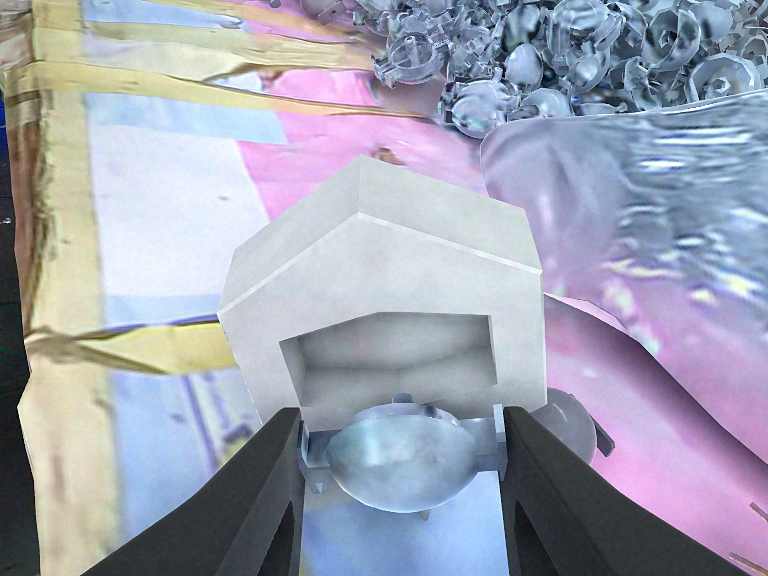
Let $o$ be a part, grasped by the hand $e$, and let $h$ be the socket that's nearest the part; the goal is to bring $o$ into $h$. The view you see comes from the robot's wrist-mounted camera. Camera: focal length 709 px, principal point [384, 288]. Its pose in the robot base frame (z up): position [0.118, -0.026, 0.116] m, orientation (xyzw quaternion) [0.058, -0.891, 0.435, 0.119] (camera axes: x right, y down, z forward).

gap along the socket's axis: 2.0 mm
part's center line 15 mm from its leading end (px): [403, 480]

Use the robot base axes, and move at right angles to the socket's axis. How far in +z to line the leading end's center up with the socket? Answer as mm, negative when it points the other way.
5.5

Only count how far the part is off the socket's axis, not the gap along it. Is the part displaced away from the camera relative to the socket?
Yes

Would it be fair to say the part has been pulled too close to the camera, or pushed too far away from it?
pushed

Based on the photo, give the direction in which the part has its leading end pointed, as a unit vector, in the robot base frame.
[0.03, -0.99, 0.16]

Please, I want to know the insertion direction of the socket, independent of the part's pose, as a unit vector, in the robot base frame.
[0.00, -1.00, 0.00]
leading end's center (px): [403, 398]
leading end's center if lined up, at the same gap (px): [390, 371]
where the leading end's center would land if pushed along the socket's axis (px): [402, 389]

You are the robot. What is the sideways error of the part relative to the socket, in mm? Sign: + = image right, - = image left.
+1.9 mm

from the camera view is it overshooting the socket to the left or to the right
to the right
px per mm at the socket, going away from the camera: 4.4

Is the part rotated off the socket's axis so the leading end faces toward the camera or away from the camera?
toward

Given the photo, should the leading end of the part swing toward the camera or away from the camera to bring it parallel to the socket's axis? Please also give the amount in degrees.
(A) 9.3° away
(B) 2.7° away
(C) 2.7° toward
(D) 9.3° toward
A

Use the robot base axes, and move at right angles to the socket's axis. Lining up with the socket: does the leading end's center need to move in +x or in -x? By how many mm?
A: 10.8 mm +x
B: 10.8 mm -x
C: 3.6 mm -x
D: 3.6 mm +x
D
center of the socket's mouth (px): [390, 363]

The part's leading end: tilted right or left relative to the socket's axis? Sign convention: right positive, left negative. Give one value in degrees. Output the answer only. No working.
0.8

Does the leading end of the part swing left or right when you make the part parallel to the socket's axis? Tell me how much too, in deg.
left, 0.8°
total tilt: 9.3°
